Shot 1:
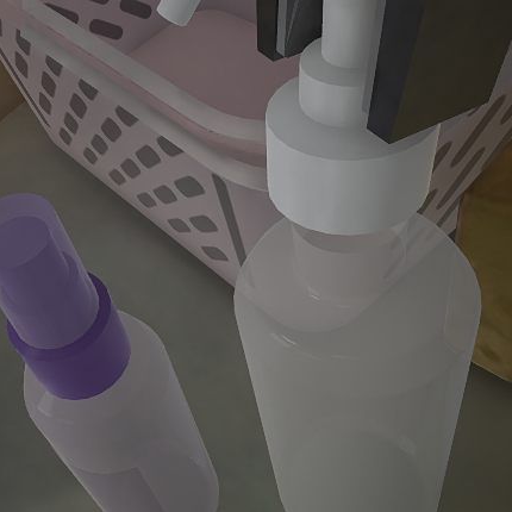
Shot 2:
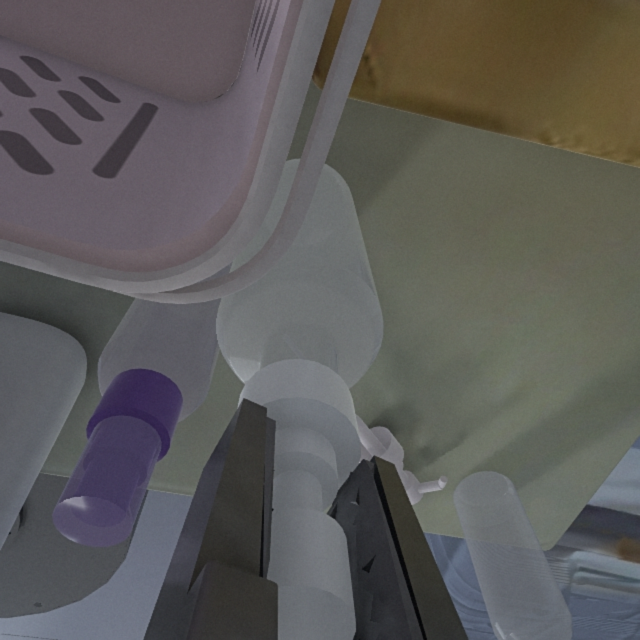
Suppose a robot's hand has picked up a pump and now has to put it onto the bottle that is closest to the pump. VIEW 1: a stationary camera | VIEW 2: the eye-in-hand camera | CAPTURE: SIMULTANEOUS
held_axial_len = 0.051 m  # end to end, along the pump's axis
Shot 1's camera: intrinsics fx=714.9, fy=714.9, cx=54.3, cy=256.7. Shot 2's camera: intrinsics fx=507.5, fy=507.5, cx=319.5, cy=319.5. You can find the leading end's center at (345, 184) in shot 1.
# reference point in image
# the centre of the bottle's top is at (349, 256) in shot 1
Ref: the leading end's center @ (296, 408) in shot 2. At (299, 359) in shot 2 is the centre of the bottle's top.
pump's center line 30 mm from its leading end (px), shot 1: (349, 23)
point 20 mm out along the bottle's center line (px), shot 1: (347, 184)
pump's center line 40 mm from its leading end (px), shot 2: (288, 566)
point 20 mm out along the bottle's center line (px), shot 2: (298, 412)
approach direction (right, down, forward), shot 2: [-0.02, -0.51, 0.86]
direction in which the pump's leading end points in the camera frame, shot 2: [-0.01, -0.41, 0.91]
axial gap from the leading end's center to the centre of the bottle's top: 19.3 mm
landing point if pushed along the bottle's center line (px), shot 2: (297, 357)
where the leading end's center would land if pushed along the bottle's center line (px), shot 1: (347, 253)

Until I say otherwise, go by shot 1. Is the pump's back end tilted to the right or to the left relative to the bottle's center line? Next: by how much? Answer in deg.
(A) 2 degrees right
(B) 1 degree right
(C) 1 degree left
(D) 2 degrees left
A

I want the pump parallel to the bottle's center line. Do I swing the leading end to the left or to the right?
right

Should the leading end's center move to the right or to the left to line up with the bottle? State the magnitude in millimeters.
right, 0.3 mm

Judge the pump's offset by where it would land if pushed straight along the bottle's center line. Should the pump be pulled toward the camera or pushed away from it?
pulled

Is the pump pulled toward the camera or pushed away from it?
pushed

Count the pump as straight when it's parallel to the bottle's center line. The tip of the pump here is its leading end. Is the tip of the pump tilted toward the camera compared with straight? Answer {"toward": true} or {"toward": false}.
{"toward": true}

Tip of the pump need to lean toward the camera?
No
